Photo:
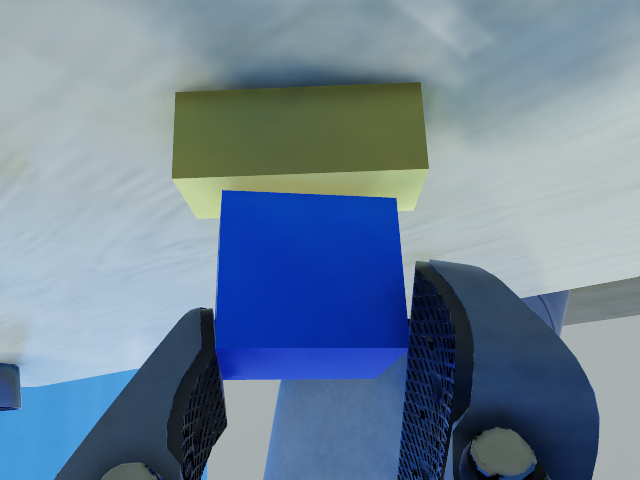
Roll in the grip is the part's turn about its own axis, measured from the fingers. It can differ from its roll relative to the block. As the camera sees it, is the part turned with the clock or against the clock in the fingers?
with

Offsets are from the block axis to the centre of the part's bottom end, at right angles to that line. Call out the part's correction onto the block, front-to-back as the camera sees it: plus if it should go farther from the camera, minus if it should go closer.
-3 mm

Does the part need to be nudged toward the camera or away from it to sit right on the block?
Toward it

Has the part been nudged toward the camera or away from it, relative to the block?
Away from it

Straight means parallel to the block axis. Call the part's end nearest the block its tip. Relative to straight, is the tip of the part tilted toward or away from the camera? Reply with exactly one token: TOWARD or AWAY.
AWAY

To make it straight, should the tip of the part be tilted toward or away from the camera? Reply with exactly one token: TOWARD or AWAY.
TOWARD

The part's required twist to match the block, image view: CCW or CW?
CCW

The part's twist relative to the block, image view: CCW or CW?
CW
